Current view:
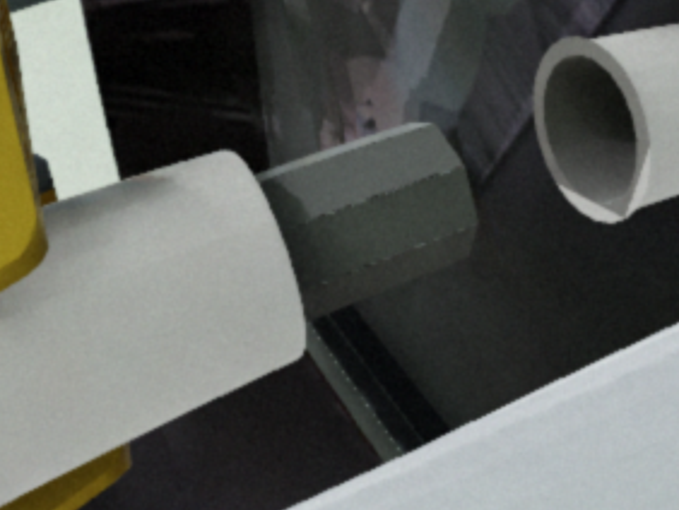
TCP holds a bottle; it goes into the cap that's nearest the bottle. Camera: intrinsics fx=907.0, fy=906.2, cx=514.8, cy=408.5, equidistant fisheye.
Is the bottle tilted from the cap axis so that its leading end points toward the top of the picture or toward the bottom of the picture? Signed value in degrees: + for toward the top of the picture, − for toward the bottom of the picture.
1
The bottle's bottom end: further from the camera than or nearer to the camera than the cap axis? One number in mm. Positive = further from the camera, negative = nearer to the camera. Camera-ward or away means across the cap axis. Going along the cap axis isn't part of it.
4.5
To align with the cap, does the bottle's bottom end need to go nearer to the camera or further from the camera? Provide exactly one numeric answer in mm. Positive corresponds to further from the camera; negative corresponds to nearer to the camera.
-4.5
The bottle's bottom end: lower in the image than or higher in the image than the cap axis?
lower
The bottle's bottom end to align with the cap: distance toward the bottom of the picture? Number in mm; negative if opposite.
-1.7
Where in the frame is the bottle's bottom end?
[439, 189]
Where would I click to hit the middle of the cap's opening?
[588, 130]
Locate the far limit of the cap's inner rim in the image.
[549, 141]
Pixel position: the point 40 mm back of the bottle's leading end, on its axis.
[108, 312]
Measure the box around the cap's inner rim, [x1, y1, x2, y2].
[544, 54, 638, 202]
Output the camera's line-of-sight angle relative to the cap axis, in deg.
56°
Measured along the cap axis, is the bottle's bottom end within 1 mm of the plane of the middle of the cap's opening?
no
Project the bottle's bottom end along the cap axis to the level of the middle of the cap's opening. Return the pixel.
[572, 148]
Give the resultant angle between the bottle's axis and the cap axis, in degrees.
1°
